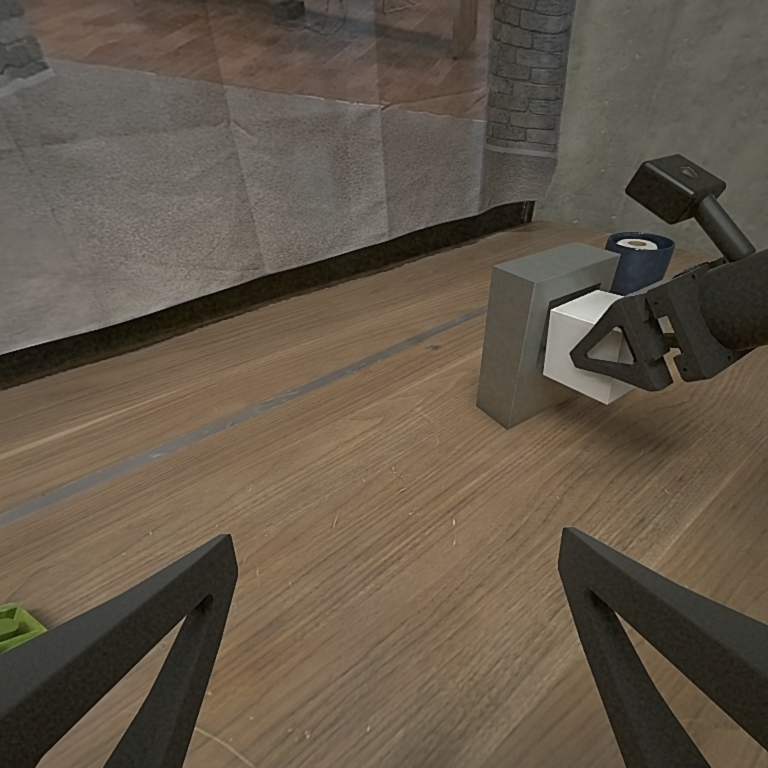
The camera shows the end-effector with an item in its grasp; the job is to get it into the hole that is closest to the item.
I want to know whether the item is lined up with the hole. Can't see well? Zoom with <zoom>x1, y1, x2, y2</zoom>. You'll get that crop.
<zoom>540, 240, 710, 410</zoom>
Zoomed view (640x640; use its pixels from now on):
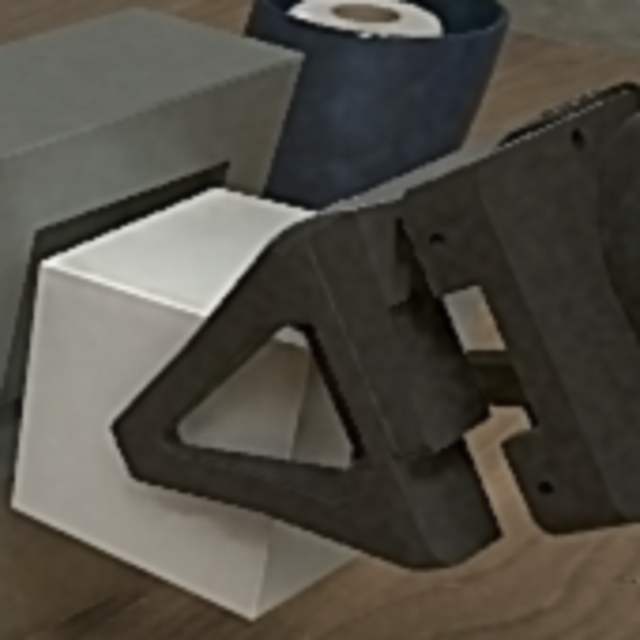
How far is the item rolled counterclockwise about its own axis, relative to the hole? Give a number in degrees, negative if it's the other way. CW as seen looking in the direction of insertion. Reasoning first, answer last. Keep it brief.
Across its leading end, its midline runs from (95, 464) to (130, 223)
Matched to the hole, that would run from (93, 465) to (132, 222)
So it's rolled about 1° counterclockwise
Final answer: 1
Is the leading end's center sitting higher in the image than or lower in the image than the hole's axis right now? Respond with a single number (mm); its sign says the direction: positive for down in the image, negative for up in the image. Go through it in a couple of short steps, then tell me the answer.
Leading end at (112, 349), hole at (103, 327)
Gap along the axis ≈ 5.1 mm
Pushed straight in, it lands at (95, 341)
Its miss has a component of 15.6 px down in the image
Scale that way ≈ 4.22 px/mm
Offset = 15.6 / 4.22 = 3.7 mm
Final answer: 3.7
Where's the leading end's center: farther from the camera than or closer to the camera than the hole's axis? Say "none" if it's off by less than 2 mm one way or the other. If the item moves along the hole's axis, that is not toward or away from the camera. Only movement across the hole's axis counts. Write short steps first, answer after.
Leading end at (112, 349), hole at (103, 327)
Gap along the axis ≈ 5.1 mm
Pushed straight in, it lands at (95, 341)
Its miss has a component of 0.2 px closer to the camera
Scale that way ≈ 2.06 px/mm
Offset = 0.2 / 2.06 = 0.1 mm
Final answer: none
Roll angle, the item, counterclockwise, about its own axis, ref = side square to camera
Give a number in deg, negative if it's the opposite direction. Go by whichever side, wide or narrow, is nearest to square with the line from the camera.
30
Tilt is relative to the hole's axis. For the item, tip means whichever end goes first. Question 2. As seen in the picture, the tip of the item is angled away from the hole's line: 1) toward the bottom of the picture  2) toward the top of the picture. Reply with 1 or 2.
1
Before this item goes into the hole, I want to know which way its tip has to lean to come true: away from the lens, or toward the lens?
Toward the lens
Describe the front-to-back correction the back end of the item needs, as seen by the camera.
Leaning away from the camera
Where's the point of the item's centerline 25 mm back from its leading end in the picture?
(204, 382)
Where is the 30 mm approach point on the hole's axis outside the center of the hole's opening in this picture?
(209, 377)
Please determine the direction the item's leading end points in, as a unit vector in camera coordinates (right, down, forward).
[-0.53, -0.40, 0.75]
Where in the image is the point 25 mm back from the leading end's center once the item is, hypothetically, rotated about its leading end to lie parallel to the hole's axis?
(201, 391)
